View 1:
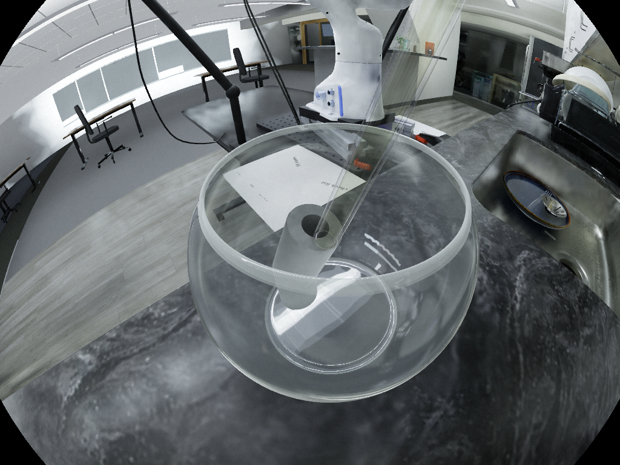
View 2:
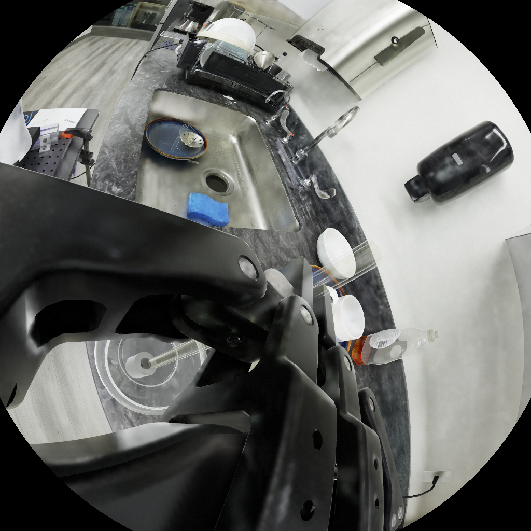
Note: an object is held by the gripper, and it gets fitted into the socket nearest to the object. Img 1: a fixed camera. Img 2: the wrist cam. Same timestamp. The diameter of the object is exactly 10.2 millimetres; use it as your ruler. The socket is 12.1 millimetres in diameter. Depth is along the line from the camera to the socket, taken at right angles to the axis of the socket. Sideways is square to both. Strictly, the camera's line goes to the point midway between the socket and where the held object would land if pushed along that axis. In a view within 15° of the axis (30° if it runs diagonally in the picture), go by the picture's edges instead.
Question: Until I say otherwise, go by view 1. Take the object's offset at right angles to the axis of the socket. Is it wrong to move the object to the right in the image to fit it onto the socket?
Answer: Yes

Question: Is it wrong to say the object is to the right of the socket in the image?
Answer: No

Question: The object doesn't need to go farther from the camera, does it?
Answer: Yes, it does.

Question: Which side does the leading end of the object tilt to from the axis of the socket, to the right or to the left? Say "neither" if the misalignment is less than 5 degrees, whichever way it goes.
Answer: neither

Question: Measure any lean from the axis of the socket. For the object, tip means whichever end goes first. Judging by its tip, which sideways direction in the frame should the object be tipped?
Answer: Left

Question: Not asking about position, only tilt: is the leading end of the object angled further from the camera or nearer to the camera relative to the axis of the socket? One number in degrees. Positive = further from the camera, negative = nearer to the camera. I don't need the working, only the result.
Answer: -1

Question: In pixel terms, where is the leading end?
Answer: (325, 239)

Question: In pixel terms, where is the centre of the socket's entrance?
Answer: (315, 225)

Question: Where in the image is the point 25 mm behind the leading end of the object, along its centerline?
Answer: (348, 194)

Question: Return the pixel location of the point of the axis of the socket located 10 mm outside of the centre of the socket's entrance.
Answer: (323, 210)

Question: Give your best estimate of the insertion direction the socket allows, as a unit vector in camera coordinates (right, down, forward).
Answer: [-0.27, 0.57, 0.78]

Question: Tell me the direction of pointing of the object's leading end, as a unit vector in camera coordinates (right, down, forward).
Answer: [-0.25, 0.60, 0.76]

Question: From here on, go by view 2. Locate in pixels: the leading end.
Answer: (153, 363)

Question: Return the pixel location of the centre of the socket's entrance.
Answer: (145, 363)

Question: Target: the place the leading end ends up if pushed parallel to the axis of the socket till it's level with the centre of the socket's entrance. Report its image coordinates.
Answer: (152, 363)

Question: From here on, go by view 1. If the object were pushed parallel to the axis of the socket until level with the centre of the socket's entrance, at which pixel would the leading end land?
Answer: (324, 240)
